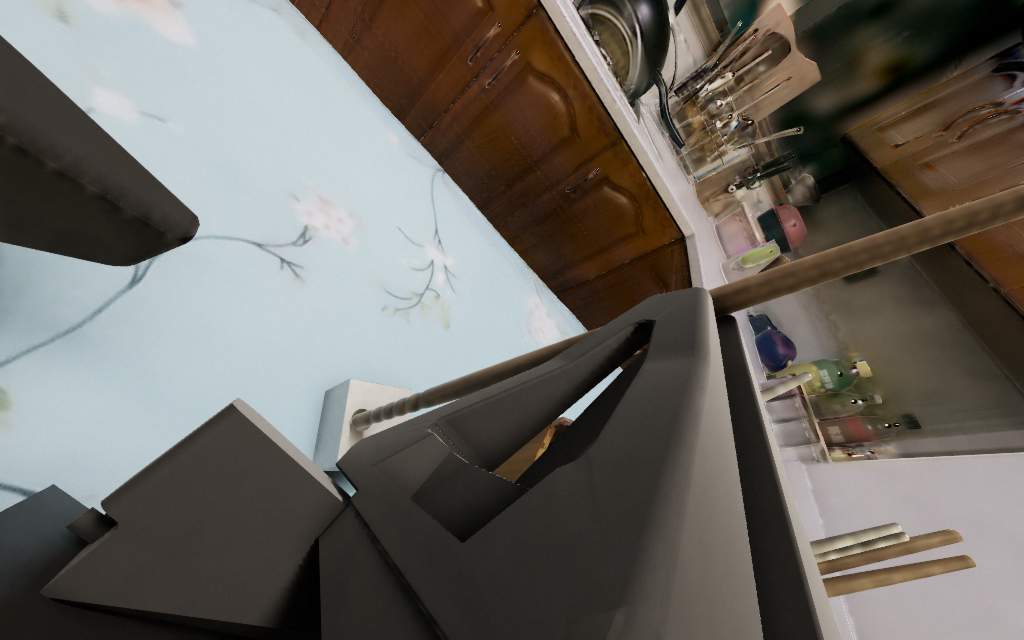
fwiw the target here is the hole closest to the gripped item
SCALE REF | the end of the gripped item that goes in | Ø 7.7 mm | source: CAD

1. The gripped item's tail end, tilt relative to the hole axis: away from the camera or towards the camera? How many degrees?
Towards, 1°
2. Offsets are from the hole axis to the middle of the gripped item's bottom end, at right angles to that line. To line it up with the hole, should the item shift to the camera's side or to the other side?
the other side
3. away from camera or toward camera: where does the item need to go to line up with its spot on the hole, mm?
away from camera, 3.6 mm
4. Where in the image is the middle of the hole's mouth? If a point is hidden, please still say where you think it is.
(362, 419)
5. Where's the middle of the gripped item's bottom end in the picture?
(357, 421)
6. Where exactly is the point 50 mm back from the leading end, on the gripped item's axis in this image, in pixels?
(406, 405)
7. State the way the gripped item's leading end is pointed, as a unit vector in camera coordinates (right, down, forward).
[-0.71, 0.33, 0.62]
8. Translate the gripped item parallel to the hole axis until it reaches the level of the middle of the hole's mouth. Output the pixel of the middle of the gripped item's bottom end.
(355, 422)
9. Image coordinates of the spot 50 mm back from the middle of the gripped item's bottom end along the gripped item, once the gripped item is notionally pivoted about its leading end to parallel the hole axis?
(407, 405)
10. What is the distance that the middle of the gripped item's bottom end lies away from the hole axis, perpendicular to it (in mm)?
3.6 mm
